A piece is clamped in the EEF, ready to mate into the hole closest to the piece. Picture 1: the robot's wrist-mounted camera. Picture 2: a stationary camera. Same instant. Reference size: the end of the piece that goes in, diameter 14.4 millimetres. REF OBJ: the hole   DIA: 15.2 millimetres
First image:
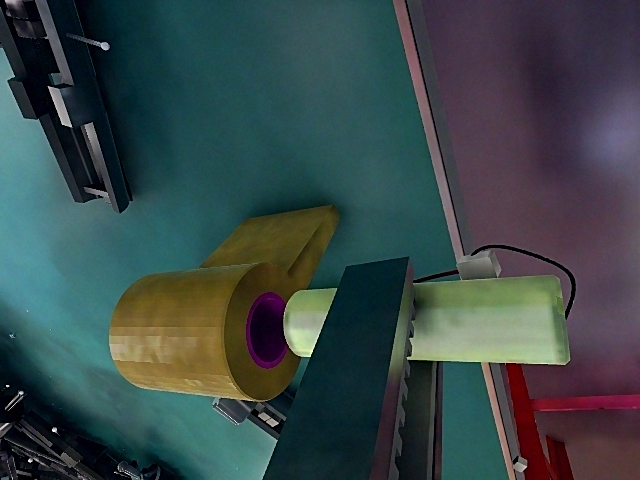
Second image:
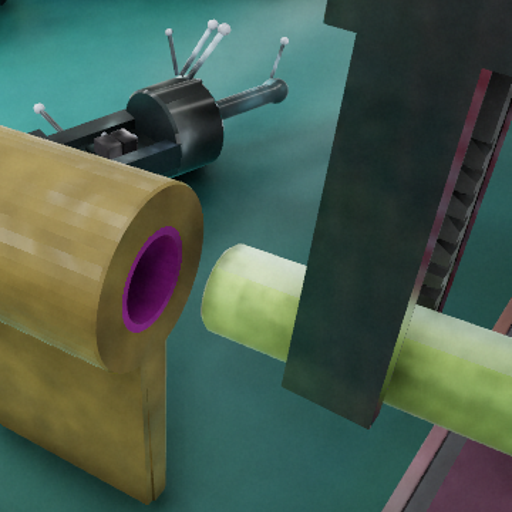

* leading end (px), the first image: (298,322)
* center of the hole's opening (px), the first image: (270,329)
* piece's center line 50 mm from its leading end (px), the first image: (552,318)
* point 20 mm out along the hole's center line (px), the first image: (344,329)
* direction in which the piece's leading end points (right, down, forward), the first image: [-0.87, 0.11, 0.48]
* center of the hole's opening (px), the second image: (153,280)
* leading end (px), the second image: (220,285)
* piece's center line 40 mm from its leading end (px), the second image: (495,390)
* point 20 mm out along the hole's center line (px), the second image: (269,325)
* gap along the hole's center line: 10.1 mm
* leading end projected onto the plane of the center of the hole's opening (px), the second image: (163,264)
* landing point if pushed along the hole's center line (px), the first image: (262,323)

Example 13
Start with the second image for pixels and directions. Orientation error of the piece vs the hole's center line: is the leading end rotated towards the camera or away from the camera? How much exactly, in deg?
towards, 1 deg

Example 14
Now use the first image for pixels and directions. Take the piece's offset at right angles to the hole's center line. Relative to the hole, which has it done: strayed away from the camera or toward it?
toward

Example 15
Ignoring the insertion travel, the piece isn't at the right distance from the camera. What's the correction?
Move it farther from the camera.
